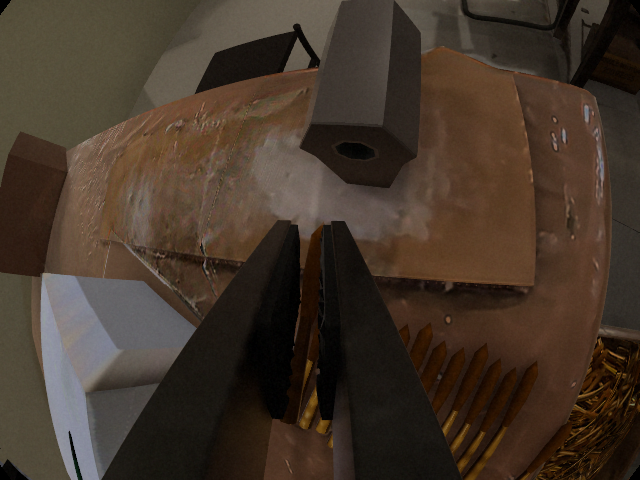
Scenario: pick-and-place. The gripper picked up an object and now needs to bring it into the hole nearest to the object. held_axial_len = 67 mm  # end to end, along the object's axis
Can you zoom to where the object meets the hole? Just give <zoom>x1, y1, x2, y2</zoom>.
<zoom>220, 110, 440, 330</zoom>
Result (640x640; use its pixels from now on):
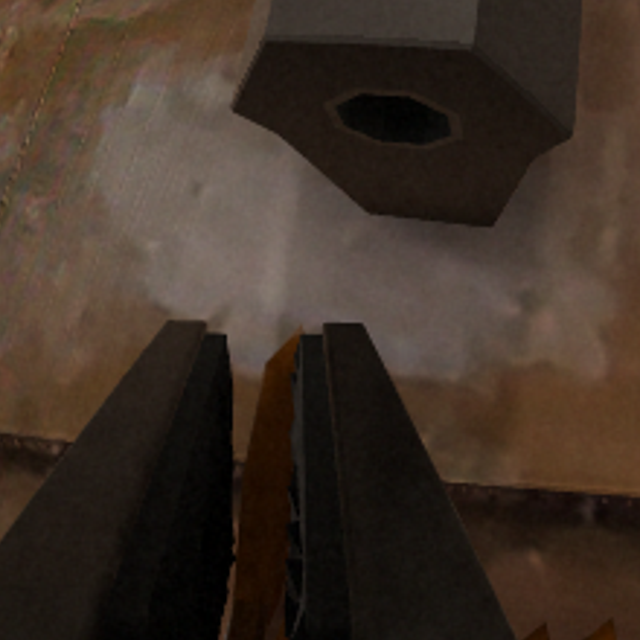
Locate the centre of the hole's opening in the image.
(394, 120)
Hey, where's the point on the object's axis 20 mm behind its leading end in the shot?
(268, 507)
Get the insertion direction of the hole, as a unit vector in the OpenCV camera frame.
[0.18, -0.98, 0.07]
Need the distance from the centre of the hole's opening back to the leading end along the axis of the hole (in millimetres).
22
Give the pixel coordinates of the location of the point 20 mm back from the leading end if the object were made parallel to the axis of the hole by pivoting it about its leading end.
(267, 506)
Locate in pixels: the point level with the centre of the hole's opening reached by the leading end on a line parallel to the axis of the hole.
(335, 139)
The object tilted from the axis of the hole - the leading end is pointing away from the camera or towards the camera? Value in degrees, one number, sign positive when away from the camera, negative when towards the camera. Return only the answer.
4
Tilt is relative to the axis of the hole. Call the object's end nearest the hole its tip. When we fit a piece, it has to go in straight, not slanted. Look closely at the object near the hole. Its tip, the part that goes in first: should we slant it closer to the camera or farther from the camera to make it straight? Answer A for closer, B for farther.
A
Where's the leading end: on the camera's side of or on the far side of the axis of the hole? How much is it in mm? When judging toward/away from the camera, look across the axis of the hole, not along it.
8 mm to the far side
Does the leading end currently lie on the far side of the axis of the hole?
Yes
